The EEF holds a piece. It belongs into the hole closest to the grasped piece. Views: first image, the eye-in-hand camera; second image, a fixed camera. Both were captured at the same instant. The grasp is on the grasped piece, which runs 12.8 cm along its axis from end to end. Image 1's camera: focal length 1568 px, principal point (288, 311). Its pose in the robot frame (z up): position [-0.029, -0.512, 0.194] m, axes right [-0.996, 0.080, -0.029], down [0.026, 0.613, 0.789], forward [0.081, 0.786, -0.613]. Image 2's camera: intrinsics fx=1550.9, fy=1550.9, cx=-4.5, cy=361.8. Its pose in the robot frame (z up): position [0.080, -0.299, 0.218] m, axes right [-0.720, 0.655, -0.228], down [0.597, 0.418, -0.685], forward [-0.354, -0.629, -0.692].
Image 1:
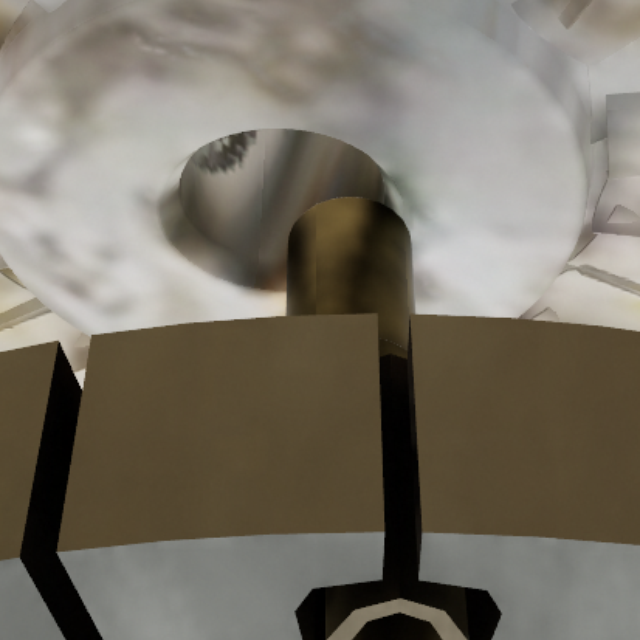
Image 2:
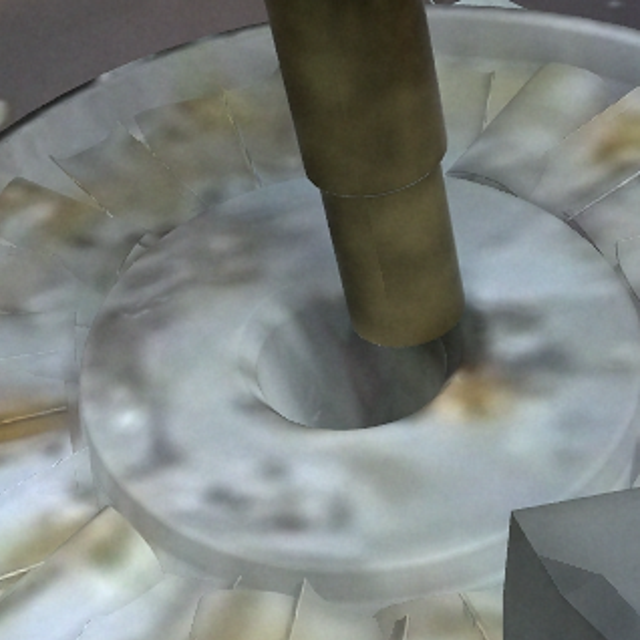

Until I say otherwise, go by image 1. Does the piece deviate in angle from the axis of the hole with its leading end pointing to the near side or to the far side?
far side
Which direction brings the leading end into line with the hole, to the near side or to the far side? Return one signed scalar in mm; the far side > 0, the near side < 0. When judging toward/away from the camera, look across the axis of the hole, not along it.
-2.6
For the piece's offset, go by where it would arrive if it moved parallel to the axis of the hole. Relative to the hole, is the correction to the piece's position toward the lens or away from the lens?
Toward the lens
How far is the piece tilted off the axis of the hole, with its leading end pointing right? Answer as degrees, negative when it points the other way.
-0.5
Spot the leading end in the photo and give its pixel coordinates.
(349, 243)
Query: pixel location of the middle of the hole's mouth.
(281, 215)
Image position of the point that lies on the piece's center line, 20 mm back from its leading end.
(351, 377)
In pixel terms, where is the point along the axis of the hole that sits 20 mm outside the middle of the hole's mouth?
(274, 369)
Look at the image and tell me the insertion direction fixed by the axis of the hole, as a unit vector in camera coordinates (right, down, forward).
[0.03, -0.79, 0.61]
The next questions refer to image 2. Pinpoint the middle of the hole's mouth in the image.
(347, 345)
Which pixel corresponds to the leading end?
(407, 312)
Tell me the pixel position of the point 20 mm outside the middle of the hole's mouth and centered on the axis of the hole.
(334, 217)
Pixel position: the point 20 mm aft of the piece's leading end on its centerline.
(378, 170)
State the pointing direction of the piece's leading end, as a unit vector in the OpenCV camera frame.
[0.31, 0.76, 0.57]
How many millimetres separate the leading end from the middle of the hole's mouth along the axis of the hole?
1.4 mm
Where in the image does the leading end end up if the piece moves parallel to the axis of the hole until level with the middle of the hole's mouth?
(408, 320)
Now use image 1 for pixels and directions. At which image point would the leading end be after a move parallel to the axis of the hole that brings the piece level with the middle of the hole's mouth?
(349, 233)
